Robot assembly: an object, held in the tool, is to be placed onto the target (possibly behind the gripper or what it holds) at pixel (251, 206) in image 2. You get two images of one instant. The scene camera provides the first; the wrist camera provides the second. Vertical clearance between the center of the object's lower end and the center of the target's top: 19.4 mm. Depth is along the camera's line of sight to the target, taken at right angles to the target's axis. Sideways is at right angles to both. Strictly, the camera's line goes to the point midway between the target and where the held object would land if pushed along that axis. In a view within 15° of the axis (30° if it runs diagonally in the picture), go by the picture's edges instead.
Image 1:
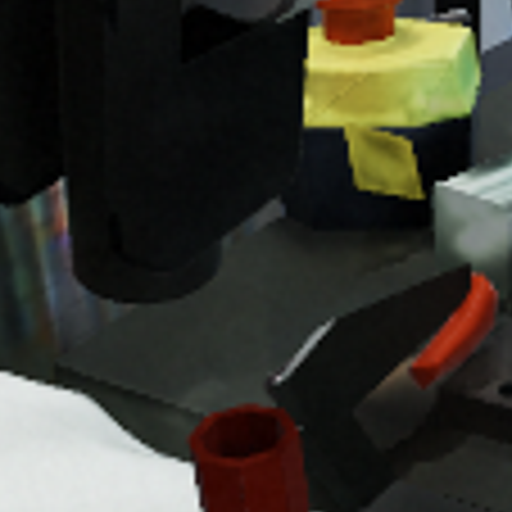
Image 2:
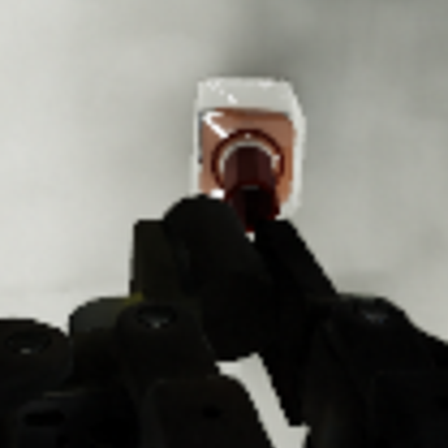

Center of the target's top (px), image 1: (242,434)
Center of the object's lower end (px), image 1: (146,259)
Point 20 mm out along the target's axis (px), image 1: (219,273)
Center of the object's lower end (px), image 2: (198,233)
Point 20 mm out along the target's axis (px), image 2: (254,239)
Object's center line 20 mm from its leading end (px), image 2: (217,279)
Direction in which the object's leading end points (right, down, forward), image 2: [0.01, -0.36, 0.93]
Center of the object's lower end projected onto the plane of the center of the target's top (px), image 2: (201,202)
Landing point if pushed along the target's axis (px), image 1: (172,410)
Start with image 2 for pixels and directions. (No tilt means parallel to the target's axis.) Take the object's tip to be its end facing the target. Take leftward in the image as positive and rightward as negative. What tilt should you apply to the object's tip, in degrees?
-11.0°
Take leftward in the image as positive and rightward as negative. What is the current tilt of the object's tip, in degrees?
11.0°
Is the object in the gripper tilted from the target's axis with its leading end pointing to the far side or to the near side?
Near side
